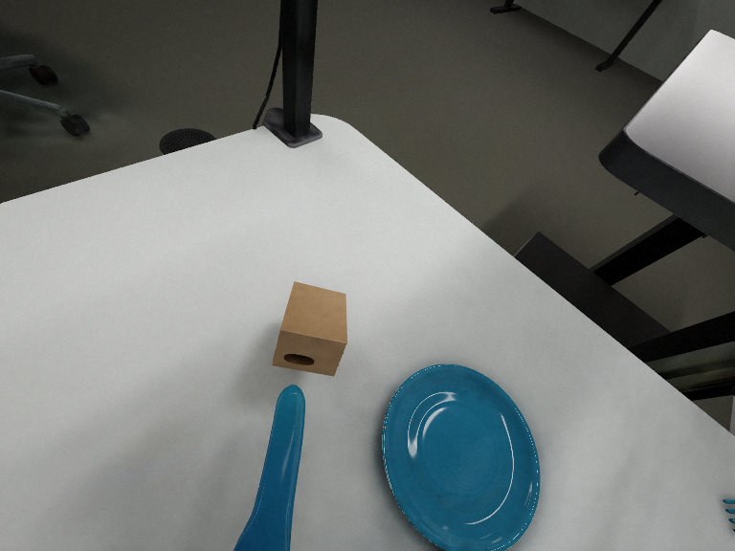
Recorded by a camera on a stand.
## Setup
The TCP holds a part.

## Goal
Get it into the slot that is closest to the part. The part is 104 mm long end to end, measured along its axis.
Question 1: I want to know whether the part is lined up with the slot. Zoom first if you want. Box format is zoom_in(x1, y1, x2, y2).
zoom_in(200, 280, 420, 500)
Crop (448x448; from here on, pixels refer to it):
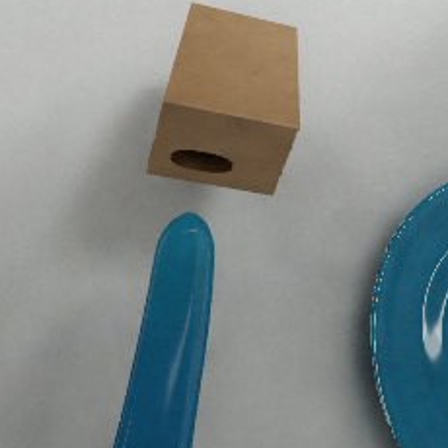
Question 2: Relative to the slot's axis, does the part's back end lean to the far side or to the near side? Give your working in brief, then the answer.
If it were straight, the part would be seen about 49° from end-on
It's seen about 54° from end-on
Its back end leans 54 - 49 = 5° to the far side, so its leading end points to the near side
Answer: far side
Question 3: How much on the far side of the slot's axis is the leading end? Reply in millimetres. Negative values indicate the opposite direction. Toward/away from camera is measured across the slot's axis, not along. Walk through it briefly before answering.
Leading end at (191, 215), slot at (201, 161)
Gap along the axis ≈ 12.6 mm
Pushed straight in, it lands at (198, 172)
Its miss has a component of 10.7 px to the far side
Scale that way ≈ 3.25 px/mm
Offset = 10.7 / 3.25 = 3.3 mm
Answer: 3.3
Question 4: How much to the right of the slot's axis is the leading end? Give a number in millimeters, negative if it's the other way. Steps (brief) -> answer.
Leading end at (191, 215), slot at (201, 161)
Gap along the axis ≈ 12.6 mm
Pushed straight in, it lands at (198, 172)
Its miss has a component of 1.3 px left
Scale that way ≈ 4.41 px/mm
Offset = 1.3 / 4.41 = 0.3 mm
Answer: -0.3
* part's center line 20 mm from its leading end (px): (176, 308)
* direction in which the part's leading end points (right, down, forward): [-0.07, -0.55, 0.83]
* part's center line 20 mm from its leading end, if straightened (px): (175, 302)
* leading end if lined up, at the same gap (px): (194, 204)
